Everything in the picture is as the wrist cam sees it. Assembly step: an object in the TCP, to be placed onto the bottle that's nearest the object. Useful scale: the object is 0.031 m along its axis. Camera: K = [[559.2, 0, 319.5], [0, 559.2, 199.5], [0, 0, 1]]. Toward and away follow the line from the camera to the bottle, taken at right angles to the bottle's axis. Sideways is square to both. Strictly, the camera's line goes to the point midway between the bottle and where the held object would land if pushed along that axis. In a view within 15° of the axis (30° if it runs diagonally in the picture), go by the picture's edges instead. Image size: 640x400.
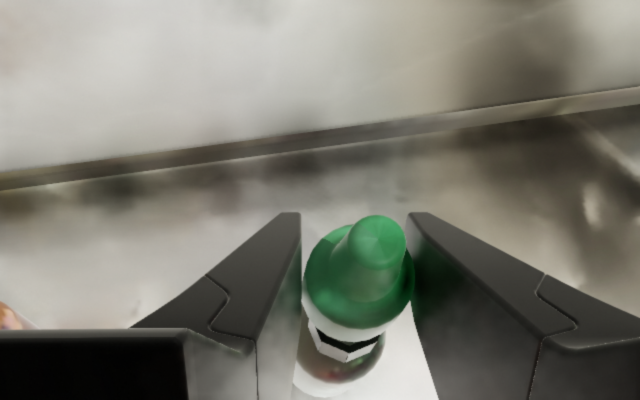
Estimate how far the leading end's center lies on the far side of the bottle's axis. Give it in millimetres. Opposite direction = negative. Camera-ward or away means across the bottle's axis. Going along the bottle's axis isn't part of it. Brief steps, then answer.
Leading end at (351, 292), bottle at (348, 313)
Gap along the axis ≈ 6.3 mm
Pushed straight on, it lands at (348, 300)
Its miss has a component of 12.0 px further from the camera
Scale that way ≈ 4.67 px/mm
Offset = 12.0 / 4.67 = 2.6 mm
Final answer: 2.6
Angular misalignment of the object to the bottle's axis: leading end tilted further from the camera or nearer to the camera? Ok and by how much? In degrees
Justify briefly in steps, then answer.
If it were straight, the object would be seen about 18° from end-on
It's seen about 16° from end-on
Its top leans 18 - 16 = 2° nearer to the camera, so its leading end points further from the camera
Final answer: Further, 2°
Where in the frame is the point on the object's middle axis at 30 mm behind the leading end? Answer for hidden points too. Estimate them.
(367, 238)
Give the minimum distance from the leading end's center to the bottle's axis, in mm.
2.7 mm
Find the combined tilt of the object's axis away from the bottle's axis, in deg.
2°
